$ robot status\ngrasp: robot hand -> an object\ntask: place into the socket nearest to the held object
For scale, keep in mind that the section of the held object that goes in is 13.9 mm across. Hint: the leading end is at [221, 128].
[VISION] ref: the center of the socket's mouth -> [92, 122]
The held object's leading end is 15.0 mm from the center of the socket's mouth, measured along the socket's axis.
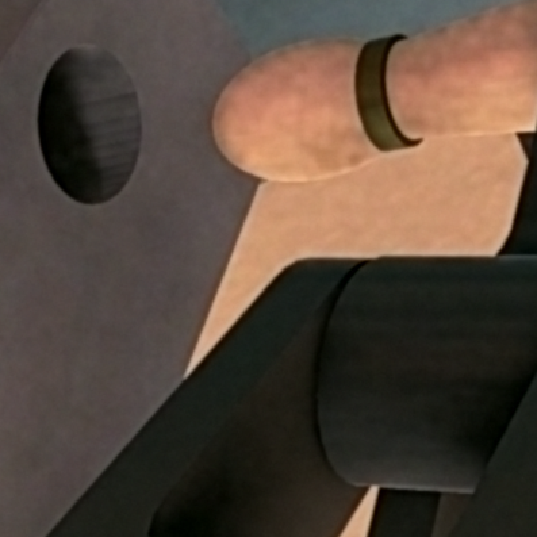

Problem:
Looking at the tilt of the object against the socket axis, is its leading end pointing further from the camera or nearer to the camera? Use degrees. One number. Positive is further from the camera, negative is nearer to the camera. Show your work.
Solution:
If it were straight, the object would be seen about 58° from end-on
It's seen about 58° from end-on
Its tail end leans 58 - 58 = 0°
Final answer: 0
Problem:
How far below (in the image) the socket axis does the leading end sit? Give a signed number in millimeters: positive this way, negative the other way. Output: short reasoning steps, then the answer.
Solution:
Leading end at [221, 128], socket at [92, 122]
Gap along the axis ≈ 15.0 mm
Pushed straight in, it lands at [94, 154]
Its miss has a component of 31.8 px toward the bottom of the picture
Scale that way ≈ 9.7 px/mm
Offset = 31.8 / 9.7 = 3.3 mm
Final answer: 3.3
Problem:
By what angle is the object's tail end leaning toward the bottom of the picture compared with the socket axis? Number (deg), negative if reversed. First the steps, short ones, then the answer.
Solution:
Leading end at [221, 128]
30 mm back along its center line: [492, 72]
If it were straight, that would be at [490, 71]
The difference has a component of 1.5 px toward the bottom of the picture
At about 10.29 px/mm, that's 1.5 / 10.29 = 0.1 mm
Its tail end leans asin(0.1 / 30) = 0° that way
Final answer: 0
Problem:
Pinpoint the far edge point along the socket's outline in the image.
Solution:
[141, 113]
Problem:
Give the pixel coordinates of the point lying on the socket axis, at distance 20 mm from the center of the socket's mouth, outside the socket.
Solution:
[261, 86]
